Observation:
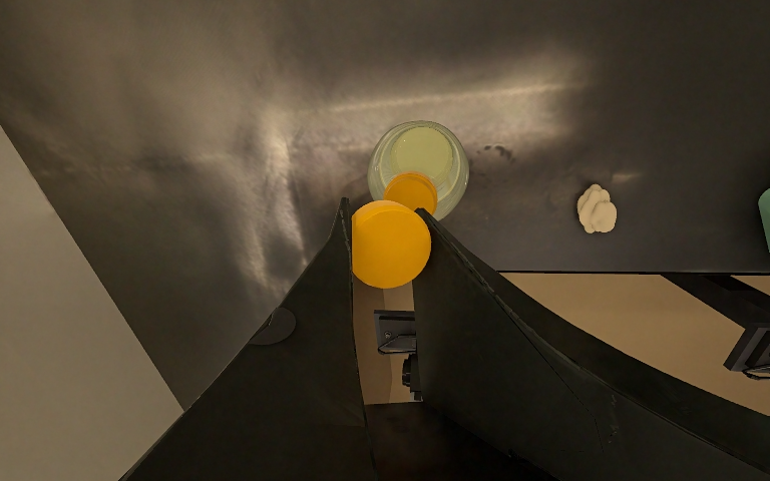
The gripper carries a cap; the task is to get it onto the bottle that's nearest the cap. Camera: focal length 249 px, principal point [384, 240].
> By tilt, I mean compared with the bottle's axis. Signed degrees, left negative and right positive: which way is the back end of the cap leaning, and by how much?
+17°
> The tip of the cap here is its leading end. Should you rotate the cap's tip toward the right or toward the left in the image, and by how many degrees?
Toward the right, 17°
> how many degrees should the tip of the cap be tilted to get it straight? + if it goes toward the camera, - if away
+14°
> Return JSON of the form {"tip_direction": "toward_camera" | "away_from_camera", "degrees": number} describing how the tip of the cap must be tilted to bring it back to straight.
{"tip_direction": "toward_camera", "degrees": 14}
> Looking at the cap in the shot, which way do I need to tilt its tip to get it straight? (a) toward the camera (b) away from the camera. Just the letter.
a
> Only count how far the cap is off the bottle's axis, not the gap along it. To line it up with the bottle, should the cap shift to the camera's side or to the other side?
the camera's side
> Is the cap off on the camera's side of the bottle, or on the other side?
the other side
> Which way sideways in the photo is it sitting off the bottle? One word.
left
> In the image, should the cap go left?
No
